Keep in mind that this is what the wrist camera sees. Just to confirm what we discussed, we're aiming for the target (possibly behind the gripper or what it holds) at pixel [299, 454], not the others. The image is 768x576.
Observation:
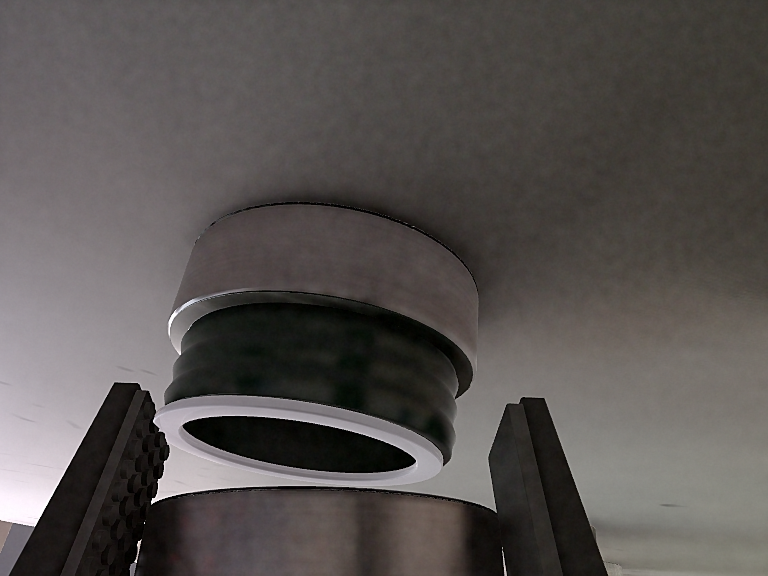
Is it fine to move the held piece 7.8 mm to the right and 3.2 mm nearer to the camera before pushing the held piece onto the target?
No. That move goes the wrong way. Tilt the held piece's back end 6° to the left, pivoting on its leading end. Move the held piece 7.8 mm to the left and 3.2 mm nearer to the camera. Then push it straight on.
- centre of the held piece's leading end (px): (327, 517)
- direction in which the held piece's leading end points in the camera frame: [0.01, -0.86, 0.50]
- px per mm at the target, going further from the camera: 1.1
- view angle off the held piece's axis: 82°
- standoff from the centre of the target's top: 10.9 mm
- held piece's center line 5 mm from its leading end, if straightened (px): (323, 544)
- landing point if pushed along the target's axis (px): (336, 463)
